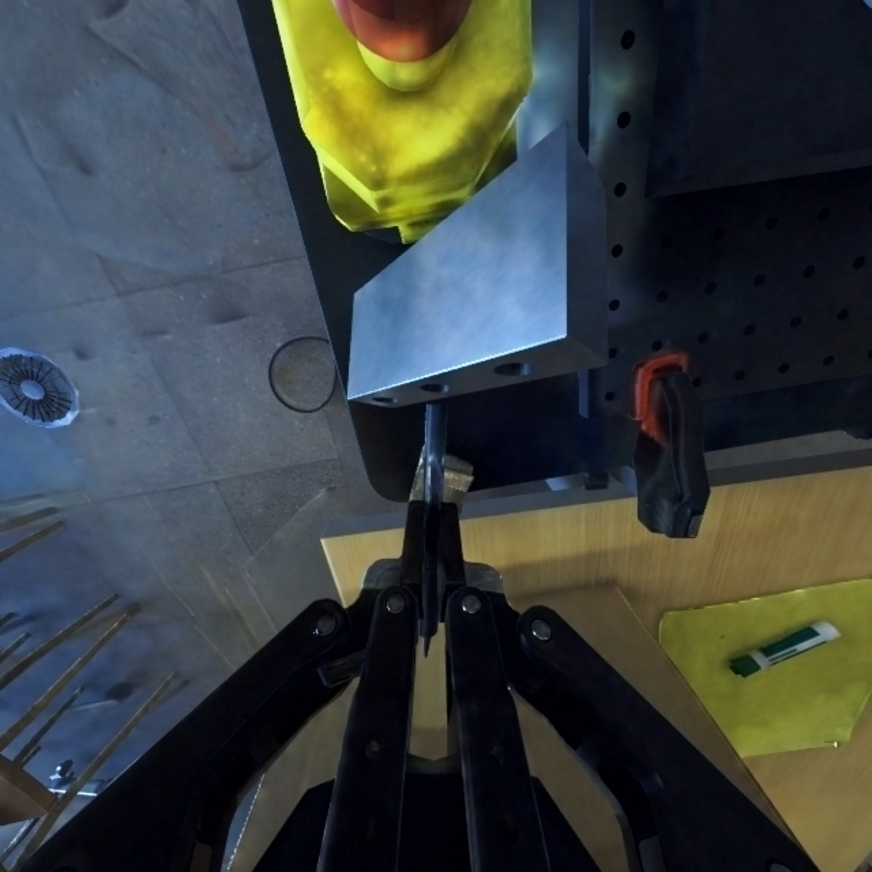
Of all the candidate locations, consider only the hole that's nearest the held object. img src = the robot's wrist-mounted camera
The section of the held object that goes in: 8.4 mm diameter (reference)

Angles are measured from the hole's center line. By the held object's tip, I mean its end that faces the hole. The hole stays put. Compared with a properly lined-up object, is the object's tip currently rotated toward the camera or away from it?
The tip is rotated 13.6° toward the camera.
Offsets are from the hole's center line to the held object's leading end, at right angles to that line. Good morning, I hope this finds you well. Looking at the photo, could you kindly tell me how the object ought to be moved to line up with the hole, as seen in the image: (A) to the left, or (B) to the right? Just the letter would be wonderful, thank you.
A
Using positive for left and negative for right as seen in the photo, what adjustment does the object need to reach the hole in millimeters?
+1 mm
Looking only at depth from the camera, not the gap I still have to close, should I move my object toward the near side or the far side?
Toward the near side.
